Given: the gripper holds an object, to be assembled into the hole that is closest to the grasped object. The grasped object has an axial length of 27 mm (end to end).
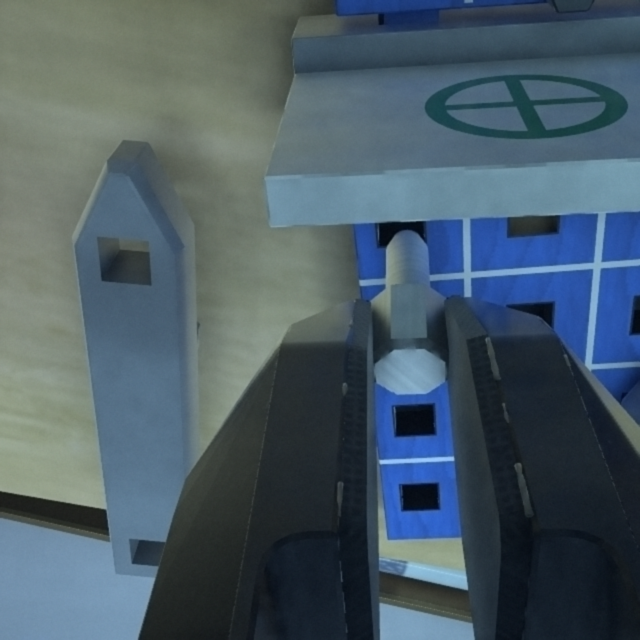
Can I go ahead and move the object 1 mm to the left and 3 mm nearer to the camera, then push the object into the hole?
No. That move goes the wrong way. Swing the object's tail end 12 deg nearer to the camera, pivoting on its leading end. Move the object 1 mm to the left and 3 mm further from the camera. Then slide it straight in.

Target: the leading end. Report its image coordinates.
(406, 239)

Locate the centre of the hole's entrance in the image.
(400, 224)

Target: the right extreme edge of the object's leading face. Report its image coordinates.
(423, 238)

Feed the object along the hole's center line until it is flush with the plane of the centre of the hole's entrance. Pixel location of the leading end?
(404, 208)

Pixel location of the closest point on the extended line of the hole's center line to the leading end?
(402, 255)

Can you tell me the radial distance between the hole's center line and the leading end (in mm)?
3 mm

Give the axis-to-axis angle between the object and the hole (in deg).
12 deg
